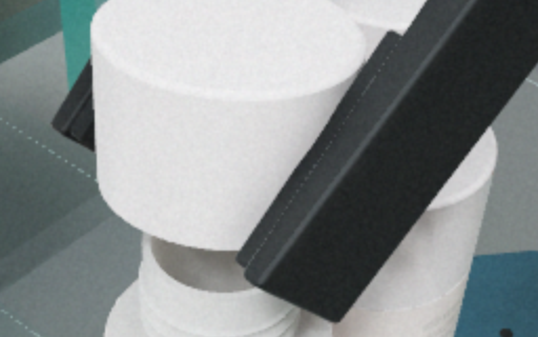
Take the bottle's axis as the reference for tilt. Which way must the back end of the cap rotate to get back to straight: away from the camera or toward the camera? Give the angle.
Toward the camera, 8.7°
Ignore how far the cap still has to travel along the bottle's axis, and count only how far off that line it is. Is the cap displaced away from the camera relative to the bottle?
Yes
